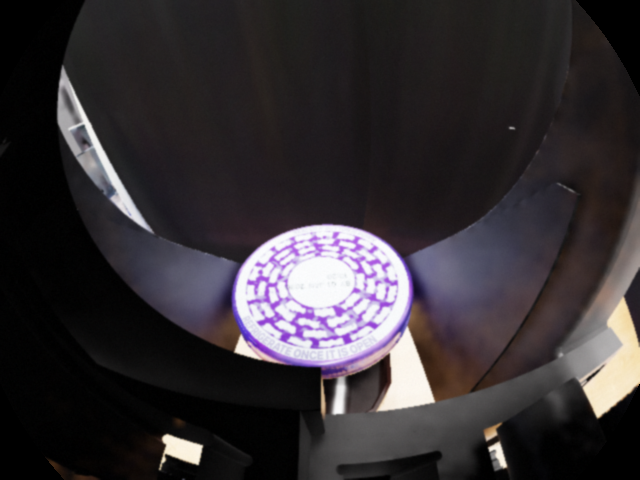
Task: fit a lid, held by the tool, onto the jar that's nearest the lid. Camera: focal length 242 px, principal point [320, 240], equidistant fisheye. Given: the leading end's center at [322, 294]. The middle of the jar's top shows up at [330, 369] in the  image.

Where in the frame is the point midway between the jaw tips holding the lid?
[321, 274]

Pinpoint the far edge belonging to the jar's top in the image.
[324, 313]

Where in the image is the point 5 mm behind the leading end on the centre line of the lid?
[321, 285]

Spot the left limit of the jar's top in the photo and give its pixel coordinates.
[267, 373]

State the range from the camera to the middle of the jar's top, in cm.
12.0 cm

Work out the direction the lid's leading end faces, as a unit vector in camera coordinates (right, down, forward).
[0.07, 0.77, 0.63]

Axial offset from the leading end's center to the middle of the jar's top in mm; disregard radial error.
Hard to tell from nearly end-on: about 33 to 46 mm. A look from the side would help.

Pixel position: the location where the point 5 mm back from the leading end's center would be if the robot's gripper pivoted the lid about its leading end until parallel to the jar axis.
[321, 287]

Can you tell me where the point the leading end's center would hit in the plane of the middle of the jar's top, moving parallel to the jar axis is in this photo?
[325, 327]

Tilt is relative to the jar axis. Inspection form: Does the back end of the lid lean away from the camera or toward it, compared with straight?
The back end leans 9.7° away from the camera.

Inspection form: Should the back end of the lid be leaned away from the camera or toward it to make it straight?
The back end should be leaned 9.7° toward the camera.

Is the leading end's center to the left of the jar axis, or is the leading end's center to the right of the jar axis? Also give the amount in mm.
0.1 mm left

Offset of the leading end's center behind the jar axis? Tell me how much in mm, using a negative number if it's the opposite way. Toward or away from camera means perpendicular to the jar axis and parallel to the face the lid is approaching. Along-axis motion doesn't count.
22.0

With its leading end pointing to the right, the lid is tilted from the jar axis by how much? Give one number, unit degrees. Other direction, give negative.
0.2
